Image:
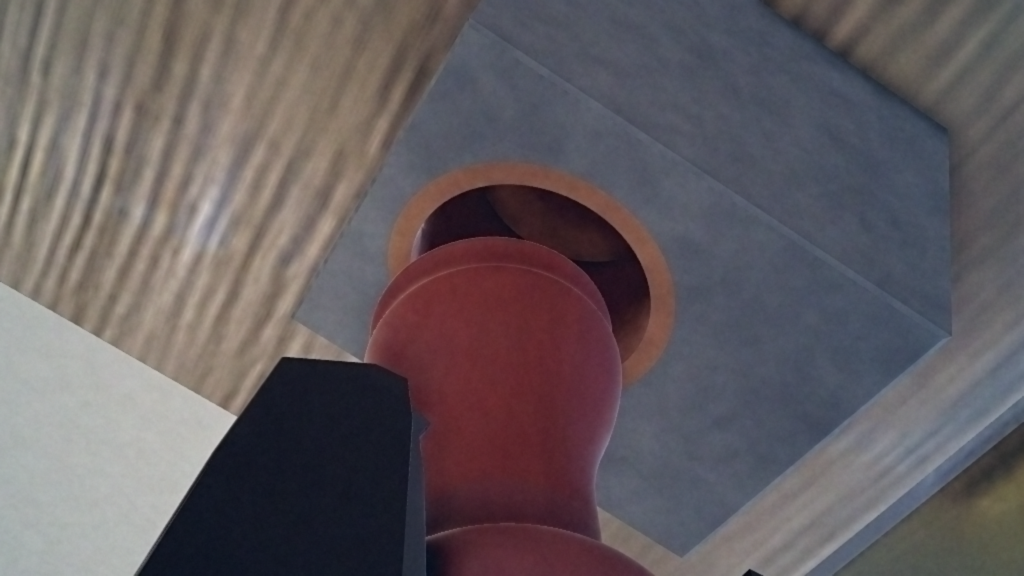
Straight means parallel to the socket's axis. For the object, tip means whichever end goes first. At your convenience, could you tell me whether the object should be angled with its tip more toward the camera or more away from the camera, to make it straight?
Toward
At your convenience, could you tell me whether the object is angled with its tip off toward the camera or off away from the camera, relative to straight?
Away
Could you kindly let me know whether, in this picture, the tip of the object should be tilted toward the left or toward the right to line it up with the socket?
The tip should be tilted toward the right.
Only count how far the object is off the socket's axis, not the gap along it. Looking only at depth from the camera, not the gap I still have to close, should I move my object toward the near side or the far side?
Toward the far side.
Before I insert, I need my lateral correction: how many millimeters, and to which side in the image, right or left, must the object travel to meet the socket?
1.6 mm, right
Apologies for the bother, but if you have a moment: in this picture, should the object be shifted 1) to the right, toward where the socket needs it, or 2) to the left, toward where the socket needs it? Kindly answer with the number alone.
1
